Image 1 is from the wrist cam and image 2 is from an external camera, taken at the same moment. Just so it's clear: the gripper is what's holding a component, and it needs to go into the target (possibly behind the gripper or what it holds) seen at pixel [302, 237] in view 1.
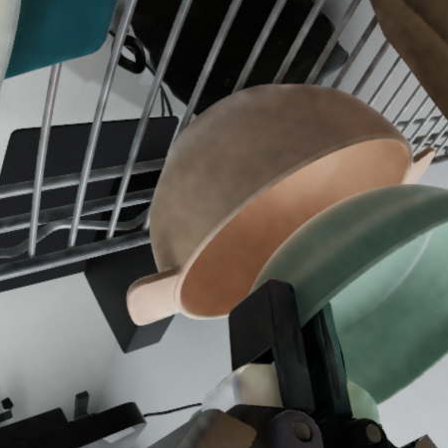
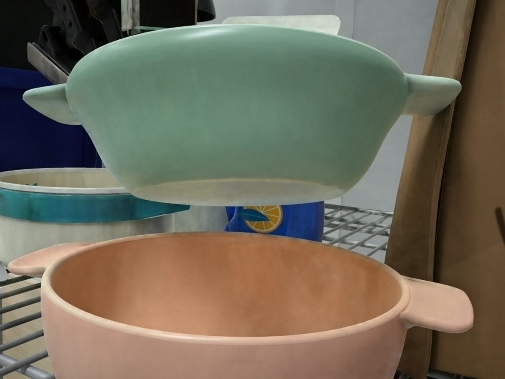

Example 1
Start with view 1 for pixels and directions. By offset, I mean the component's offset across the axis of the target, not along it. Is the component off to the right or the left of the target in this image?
The right
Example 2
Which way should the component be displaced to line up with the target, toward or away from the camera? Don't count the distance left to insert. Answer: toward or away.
away
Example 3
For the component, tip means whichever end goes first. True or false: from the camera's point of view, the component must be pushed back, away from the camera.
True
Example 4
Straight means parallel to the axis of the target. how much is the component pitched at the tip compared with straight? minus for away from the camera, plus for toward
-15.5°
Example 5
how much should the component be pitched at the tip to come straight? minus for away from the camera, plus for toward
+15.5°
